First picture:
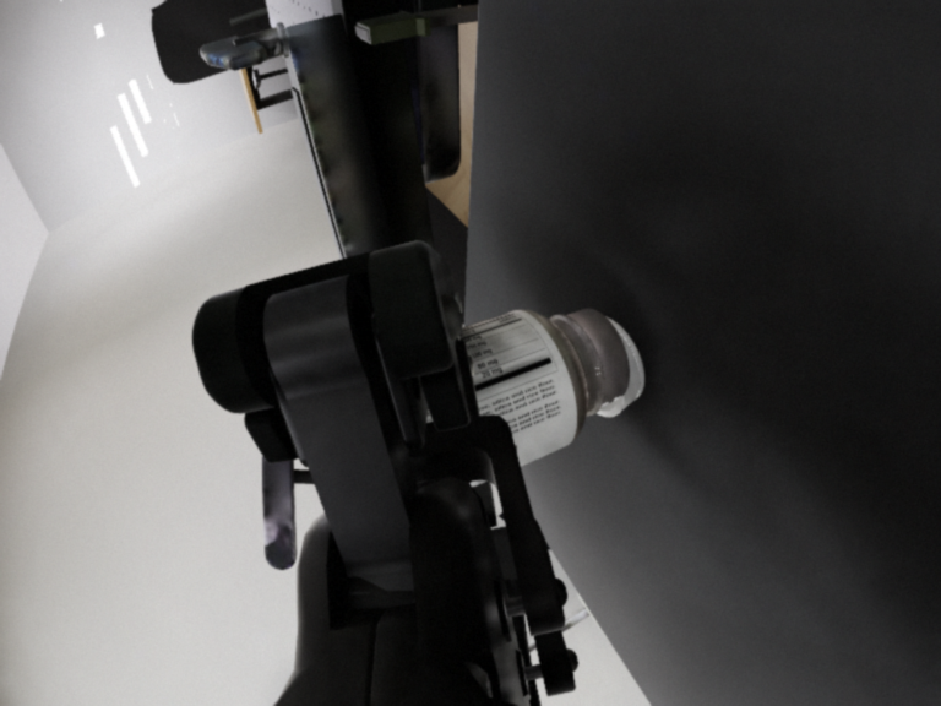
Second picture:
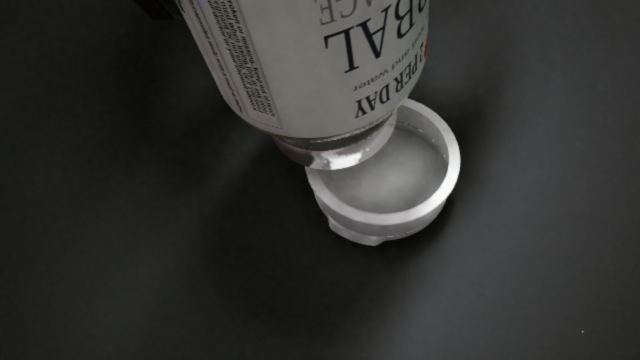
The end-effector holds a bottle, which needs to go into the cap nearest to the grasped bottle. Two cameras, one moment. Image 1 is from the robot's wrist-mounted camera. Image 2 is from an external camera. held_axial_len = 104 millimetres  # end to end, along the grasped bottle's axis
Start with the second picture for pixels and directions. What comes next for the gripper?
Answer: Swing the bottle's tail end 5 degrees right and 2 degrees away from the camera, pivoting on its leading end. Move the bottle 13 mm right and 12 mm toward the camera. Then slide it straight in.
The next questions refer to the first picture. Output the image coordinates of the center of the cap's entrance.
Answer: (589, 371)
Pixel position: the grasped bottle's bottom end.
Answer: (599, 354)
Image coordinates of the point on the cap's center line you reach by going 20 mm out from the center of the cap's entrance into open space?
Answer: (548, 393)
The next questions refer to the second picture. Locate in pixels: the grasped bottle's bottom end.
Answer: (332, 113)
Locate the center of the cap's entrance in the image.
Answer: (381, 154)
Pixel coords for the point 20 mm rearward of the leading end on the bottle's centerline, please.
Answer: (322, 66)
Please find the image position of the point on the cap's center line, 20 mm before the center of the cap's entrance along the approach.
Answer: (384, 107)
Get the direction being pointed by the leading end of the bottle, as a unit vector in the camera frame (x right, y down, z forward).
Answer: [0.14, 0.47, 0.87]
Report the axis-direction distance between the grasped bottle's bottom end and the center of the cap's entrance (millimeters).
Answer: 2 mm
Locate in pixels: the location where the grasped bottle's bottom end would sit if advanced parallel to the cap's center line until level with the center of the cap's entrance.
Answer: (332, 119)
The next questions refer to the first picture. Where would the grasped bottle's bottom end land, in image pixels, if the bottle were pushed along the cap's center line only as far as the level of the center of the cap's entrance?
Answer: (604, 352)
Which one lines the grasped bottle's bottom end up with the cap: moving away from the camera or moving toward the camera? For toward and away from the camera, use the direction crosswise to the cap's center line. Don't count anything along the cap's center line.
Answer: Away
